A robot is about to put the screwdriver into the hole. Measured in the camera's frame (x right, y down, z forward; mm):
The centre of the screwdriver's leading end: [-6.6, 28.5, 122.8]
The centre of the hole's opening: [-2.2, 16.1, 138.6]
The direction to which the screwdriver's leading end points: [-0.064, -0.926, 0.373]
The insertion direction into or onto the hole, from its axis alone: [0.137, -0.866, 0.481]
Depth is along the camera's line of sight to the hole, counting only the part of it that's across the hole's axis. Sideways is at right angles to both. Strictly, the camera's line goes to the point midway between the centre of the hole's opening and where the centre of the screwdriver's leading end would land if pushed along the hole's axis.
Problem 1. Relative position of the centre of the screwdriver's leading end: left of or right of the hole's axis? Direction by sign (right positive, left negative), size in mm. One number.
-2.4

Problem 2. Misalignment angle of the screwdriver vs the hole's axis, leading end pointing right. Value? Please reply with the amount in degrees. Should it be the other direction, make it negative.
-12

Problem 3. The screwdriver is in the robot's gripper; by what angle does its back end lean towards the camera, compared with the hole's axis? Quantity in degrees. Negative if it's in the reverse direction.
-6

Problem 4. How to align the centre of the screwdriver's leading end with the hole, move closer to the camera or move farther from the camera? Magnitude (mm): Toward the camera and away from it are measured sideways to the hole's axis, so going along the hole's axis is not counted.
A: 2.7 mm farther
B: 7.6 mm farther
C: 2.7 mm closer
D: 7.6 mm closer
B
